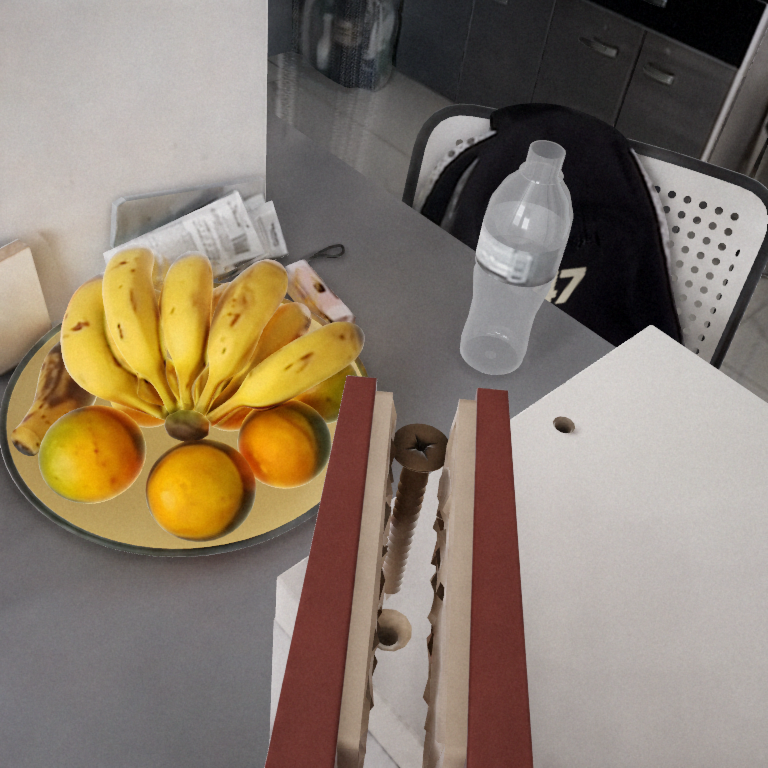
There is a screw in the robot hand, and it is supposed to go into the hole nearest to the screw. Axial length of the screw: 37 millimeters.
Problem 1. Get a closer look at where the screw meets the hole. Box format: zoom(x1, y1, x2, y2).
zoom(270, 420, 550, 700)
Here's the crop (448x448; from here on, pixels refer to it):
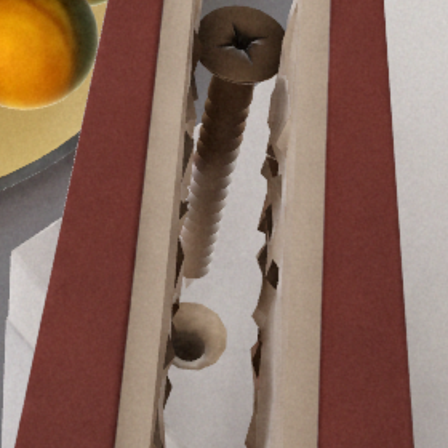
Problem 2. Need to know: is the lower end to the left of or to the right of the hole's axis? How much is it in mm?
Left, 1.5 mm
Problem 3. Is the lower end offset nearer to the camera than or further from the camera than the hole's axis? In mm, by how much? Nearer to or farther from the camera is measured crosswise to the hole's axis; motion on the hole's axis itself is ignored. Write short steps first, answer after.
Lower end at (186, 288), hole at (190, 335)
Gap along the axis ≈ 14.8 mm
Pushed straight in, it lands at (169, 362)
Its miss has a component of 31.1 px nearer to the camera
Scale that way ≈ 8.96 px/mm
Offset = 31.1 / 8.96 = 3.5 mm
Final answer: Nearer, 3.5 mm
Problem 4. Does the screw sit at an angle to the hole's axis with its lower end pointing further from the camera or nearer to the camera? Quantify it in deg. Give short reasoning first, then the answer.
If it were straight, the screw would be seen about 30° from end-on
It's seen about 30° from end-on
Its top leans 30 - 30 = 0°
Final answer: 0°
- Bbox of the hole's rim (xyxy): [159, 307, 221, 364]
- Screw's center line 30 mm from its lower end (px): (229, 94)
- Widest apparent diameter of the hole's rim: 63 px
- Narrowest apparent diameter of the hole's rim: 57 px
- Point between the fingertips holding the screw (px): (239, 32)
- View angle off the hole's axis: 29°
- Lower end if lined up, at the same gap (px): (208, 260)
